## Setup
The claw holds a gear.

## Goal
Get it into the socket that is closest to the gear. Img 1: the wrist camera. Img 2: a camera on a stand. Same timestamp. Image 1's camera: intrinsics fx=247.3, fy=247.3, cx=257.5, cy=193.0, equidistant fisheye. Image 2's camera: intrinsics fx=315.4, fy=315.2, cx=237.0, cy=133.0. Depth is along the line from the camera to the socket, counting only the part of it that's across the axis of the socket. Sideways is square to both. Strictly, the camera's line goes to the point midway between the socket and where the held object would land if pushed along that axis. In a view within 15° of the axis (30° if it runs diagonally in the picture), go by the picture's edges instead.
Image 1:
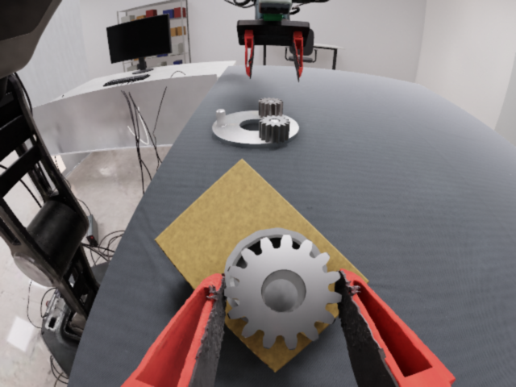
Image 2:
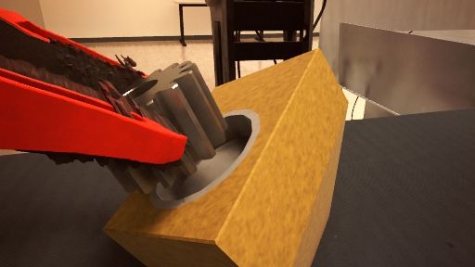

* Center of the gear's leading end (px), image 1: [280, 295]
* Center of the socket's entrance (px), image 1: [275, 279]
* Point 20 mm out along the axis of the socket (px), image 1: [275, 282]
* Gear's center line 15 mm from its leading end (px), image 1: [282, 293]
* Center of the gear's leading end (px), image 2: [175, 152]
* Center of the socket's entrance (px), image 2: [202, 153]
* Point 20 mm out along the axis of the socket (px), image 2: [168, 114]
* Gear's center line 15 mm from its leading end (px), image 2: [153, 118]
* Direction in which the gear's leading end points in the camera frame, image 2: [0.41, 0.80, 0.44]
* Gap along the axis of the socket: 7.7 mm
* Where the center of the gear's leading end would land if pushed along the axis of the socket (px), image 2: [188, 167]
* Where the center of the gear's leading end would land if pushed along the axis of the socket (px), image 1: [280, 293]
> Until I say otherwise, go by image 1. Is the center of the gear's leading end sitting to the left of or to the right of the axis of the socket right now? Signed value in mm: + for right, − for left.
2.3
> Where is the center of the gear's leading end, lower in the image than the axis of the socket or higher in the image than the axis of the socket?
Lower
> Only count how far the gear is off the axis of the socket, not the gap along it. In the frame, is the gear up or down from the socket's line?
It's down from the line in the frame.
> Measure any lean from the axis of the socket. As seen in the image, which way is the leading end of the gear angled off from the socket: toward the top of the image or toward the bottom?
bottom
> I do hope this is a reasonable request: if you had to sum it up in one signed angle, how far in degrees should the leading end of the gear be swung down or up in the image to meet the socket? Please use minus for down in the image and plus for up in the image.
+10°
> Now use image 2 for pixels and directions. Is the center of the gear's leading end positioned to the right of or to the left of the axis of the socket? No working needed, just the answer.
Left
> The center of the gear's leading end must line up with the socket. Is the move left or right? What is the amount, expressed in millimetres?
7.2 mm right
